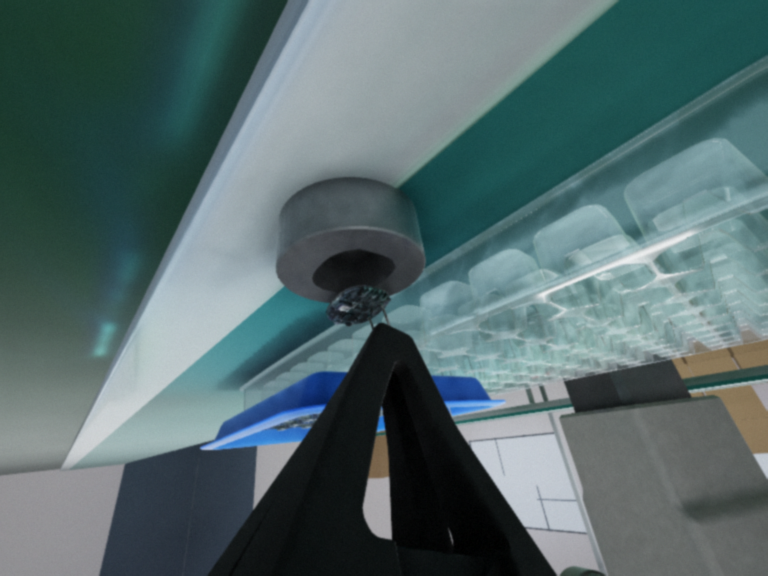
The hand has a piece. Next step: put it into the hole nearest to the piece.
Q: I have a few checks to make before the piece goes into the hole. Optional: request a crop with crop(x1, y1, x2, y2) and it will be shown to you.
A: crop(270, 230, 430, 390)
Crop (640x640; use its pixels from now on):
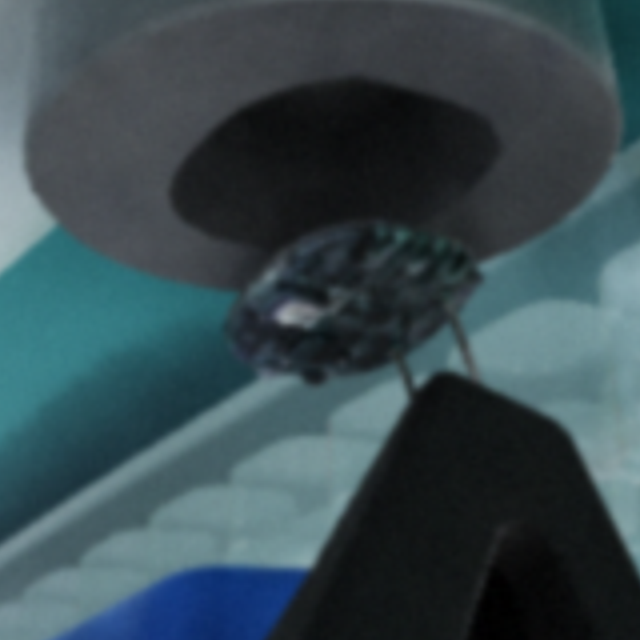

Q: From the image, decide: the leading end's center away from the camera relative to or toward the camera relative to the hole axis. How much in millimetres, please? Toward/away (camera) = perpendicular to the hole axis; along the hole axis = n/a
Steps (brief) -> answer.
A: Leading end at x=350, y=300, hole at x=332, y=176
Gap along the axis ≈ 2.0 mm
Pushed straight in, it lands at x=349, y=280
Its miss has a component of 104.7 px away from the camera
Scale that way ≈ 5.31 px/mm
Offset = 104.7 / 5.31 = 19.7 mm
=> 19.7 mm away

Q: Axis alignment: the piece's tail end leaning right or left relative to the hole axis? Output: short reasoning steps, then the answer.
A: Leading end at x=350, y=300
10 mm back along its center line: x=368, y=396
If it were straight, that would be at x=359, y=404
The difference has a component of 9.8 px right
At about 11.46 px/mm, that's 9.8 / 11.46 = 0.9 mm
Its tail end leans asin(0.9 / 10) = 5° that way, so its leading end points left
=> right

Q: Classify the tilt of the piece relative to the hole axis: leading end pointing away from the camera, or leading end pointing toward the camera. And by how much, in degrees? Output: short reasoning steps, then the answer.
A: If it were straight, the piece would be seen about 66° from end-on
It's seen about 58° from end-on
Its tail end leans 66 - 58 = 8° toward the camera, so its leading end points away from the camera
=> 8 degrees away
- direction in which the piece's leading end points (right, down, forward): [-0.20, -0.80, 0.56]
